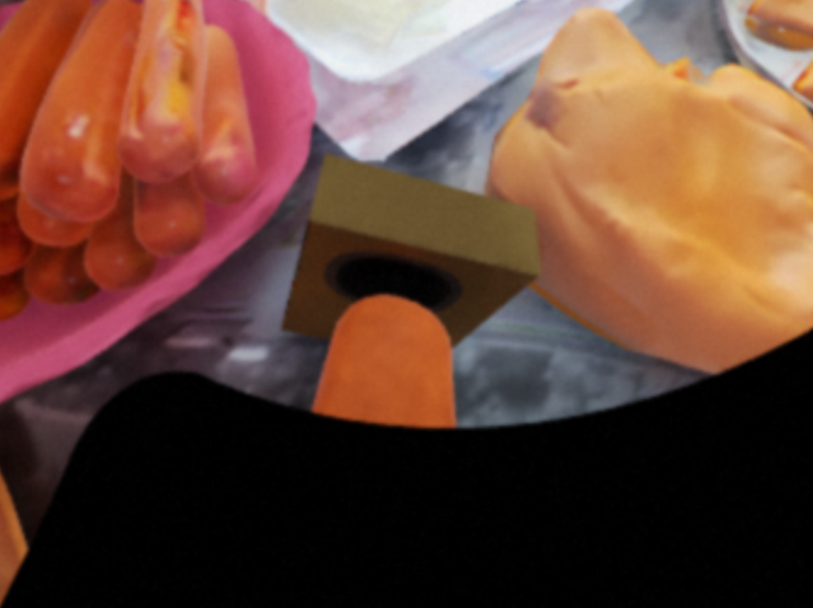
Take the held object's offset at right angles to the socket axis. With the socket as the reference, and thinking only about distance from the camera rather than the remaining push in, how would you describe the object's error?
Closer to the camera than the target

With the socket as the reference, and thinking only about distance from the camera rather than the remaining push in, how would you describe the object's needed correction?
Further from the camera

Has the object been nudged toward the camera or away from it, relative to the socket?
Toward it
